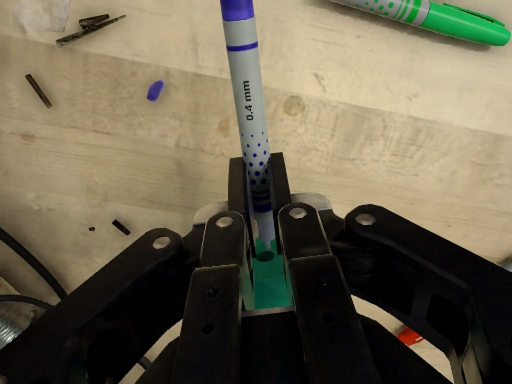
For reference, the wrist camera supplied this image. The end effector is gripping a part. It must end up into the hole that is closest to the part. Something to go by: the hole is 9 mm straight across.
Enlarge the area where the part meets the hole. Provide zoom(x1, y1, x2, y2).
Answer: zoom(220, 170, 330, 280)
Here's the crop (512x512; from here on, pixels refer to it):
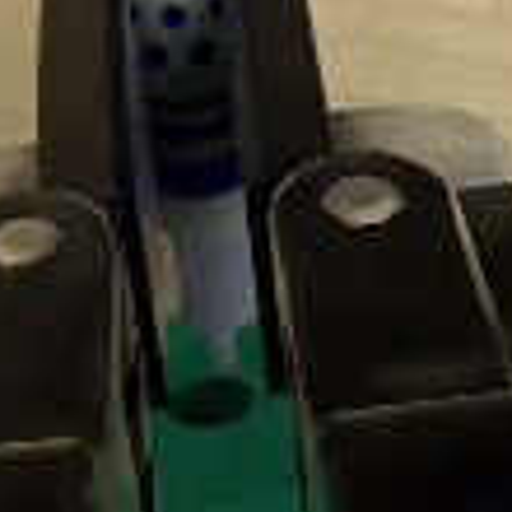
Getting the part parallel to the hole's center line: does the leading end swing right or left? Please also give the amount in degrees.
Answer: Left, 1°
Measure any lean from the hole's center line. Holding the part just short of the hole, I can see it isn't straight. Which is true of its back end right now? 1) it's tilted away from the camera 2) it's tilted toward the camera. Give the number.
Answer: 2
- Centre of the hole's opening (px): [210, 400]
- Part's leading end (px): [226, 368]
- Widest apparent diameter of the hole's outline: 88 px
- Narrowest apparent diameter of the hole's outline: 51 px
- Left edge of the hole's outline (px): [165, 405]
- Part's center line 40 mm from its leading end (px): [182, 30]
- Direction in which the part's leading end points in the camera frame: [0.11, 0.83, 0.54]
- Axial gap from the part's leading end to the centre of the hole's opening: 3.7 mm
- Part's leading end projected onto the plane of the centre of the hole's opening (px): [229, 399]
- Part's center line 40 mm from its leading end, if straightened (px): [189, 0]
